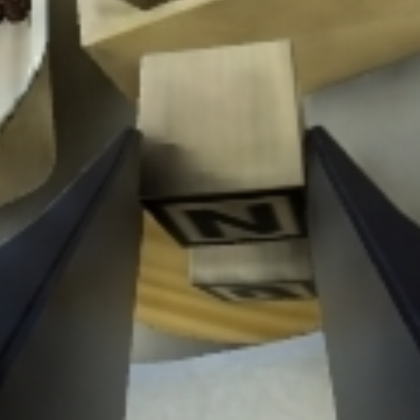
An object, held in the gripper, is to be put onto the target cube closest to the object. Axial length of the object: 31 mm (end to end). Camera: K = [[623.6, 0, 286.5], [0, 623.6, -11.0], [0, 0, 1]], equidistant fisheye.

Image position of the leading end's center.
(244, 180)
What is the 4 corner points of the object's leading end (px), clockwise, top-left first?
(180, 126), (305, 114), (317, 237), (180, 249)
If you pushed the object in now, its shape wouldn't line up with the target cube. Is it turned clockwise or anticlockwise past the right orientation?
It's turned anticlockwise past it.
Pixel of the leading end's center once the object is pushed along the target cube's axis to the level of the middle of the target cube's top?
(258, 197)
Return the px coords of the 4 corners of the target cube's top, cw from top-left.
(190, 170), (307, 160), (313, 279), (187, 285)
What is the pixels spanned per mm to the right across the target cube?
4.2
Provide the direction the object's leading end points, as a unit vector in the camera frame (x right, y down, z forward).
[0.09, 0.63, 0.77]
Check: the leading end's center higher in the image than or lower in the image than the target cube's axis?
Higher
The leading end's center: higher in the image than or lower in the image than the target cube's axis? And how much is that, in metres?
Higher, 0.0064 m
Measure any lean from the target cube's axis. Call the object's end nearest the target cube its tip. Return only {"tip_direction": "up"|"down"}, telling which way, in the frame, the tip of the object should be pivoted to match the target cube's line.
{"tip_direction": "up"}
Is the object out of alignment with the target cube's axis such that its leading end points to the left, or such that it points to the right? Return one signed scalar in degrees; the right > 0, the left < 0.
-5
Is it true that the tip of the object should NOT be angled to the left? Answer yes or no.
yes
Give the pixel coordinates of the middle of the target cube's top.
(248, 223)
